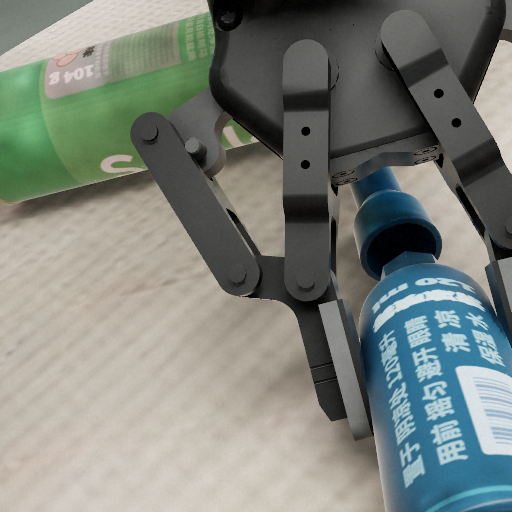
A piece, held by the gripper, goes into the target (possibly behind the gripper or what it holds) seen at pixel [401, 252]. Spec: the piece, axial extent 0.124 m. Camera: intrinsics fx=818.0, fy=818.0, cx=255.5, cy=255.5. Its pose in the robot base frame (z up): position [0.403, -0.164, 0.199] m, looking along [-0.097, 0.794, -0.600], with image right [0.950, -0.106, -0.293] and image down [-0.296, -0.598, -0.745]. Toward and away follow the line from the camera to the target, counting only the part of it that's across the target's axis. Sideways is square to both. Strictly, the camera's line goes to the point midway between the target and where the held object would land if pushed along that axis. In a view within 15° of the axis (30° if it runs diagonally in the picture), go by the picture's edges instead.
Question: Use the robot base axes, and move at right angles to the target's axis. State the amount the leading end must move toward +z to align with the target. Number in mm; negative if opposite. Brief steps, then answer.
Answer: Move to the right ≈ 0.2 mm, along [0.99, 0.00, 0.11]
Move further from the camera ≈ -2.3 mm, along [0.11, 0.00, -0.99]
z: 0.2 × 0.11 + -2.3 × -0.99 = 2.3 mm
Final answer: 2.3
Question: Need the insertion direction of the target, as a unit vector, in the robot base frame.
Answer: [0.00, 1.00, 0.00]
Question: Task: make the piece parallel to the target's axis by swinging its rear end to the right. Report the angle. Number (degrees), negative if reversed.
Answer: 3
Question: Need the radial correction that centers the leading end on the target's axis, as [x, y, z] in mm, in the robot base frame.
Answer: [-0.1, 0.0, 2.3]
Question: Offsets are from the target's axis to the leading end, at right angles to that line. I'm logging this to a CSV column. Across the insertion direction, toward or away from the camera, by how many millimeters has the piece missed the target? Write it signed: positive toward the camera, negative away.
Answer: -2.3
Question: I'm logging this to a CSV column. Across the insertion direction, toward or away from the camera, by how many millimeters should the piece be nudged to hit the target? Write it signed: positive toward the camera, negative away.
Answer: 2.3
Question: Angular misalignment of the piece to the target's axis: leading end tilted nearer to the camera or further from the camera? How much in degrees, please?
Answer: Further, 14°
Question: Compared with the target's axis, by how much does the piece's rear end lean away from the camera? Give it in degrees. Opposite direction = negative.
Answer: -14
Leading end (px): [412, 281]
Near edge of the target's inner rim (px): [390, 226]
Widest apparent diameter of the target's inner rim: 71 px
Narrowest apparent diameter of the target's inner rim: 54 px
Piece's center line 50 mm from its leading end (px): [438, 366]
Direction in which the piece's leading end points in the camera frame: [0.04, -0.43, 0.90]
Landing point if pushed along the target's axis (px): [402, 257]
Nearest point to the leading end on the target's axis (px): [411, 275]
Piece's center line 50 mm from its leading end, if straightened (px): [459, 393]
